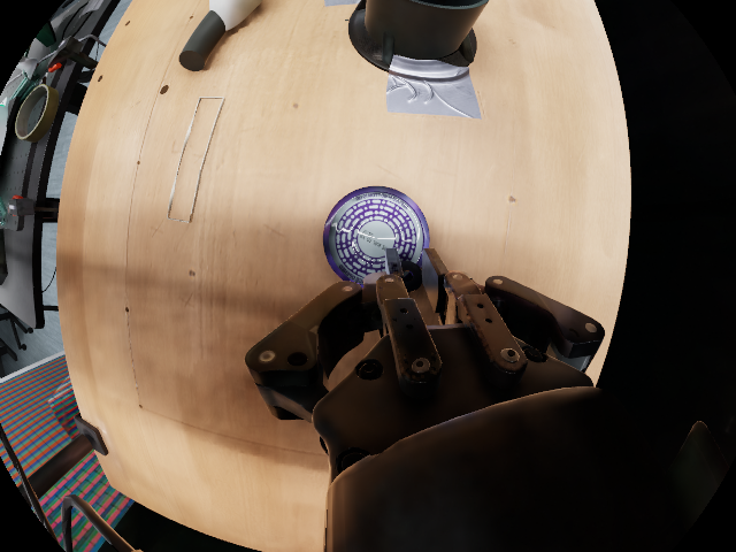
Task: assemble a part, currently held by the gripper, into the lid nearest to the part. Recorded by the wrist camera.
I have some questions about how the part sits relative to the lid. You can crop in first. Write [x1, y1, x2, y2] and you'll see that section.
[300, 130, 540, 370]
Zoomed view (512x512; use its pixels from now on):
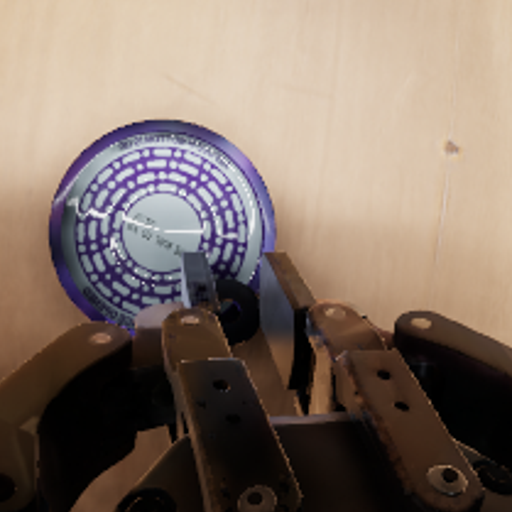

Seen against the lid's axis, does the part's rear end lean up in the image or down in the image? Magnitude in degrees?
Can't tell exactly from this view: somewhere between 54° up and 25° down. A closer look or another angle would help.

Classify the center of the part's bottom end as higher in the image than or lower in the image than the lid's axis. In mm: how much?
Lower, 23 mm

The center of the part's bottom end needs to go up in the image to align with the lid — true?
Yes

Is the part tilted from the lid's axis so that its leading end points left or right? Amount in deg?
Can't tell exactly from this view: somewhere between 62° left and 17° right. A closer look or another angle would help.

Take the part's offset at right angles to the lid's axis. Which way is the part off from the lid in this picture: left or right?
right

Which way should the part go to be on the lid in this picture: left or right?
left
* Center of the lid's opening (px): [163, 232]
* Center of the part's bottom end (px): [227, 313]
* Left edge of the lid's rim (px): [60, 232]
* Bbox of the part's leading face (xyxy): [193, 280, 261, 346]
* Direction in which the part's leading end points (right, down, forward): [0.00, 0.31, 0.95]

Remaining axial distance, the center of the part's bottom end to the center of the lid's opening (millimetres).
Unclear from nearly end-on: about 0 to 11 mm. A side view would settle it.
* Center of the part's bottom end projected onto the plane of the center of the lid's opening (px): [225, 311]
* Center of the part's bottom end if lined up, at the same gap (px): [164, 232]
